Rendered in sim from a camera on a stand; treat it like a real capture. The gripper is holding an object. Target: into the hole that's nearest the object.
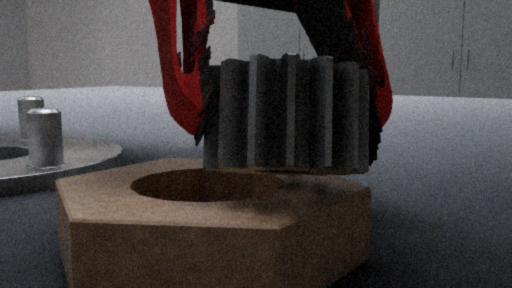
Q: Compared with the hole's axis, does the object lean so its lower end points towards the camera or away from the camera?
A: towards

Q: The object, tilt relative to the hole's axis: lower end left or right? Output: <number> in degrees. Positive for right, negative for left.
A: -2

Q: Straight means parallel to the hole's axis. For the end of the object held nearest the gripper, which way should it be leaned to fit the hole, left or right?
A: left

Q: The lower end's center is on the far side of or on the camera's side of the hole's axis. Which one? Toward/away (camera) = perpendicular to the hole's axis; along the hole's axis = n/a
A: camera's side
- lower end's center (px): (284, 171)
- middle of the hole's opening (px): (208, 182)
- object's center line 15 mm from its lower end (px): (285, 114)
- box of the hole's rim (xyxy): [130, 168, 284, 202]
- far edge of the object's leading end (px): (278, 175)
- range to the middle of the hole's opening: 15.4 cm
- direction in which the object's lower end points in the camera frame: [-0.02, 0.99, -0.10]
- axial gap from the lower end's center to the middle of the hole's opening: 5.5 mm
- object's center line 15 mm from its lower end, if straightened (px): (285, 113)
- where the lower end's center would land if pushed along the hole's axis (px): (284, 192)
